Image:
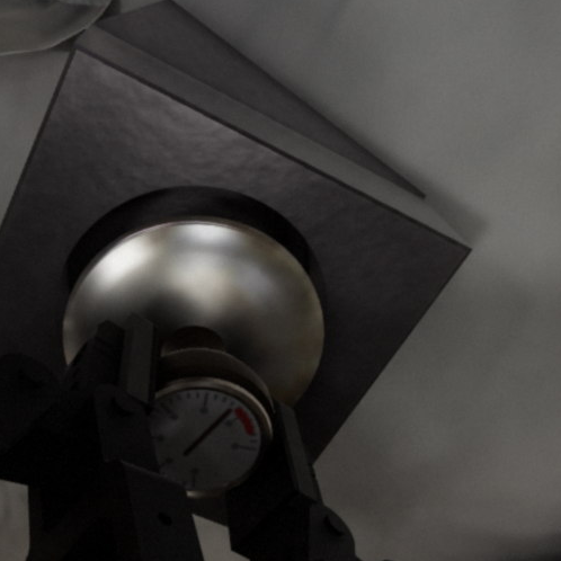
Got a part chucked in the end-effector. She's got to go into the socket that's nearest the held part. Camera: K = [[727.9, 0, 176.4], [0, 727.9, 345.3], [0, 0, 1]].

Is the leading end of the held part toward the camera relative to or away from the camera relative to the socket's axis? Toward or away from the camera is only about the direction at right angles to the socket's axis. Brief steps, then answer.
Leading end at (193, 339), socket at (191, 318)
Gap along the axis ≈ 2.8 mm
Pushed straight in, it lands at (192, 334)
Its miss has a component of 15.6 px away from the camera
Scale that way ≈ 3.13 px/mm
Offset = 15.6 / 3.13 = 5.0 mm
=> Away
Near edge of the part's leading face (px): (185, 215)
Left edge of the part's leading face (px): (65, 346)
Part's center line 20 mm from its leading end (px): (194, 376)
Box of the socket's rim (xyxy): [55, 186, 327, 428]
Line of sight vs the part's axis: 29°
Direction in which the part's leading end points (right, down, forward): [0.00, -0.49, 0.87]
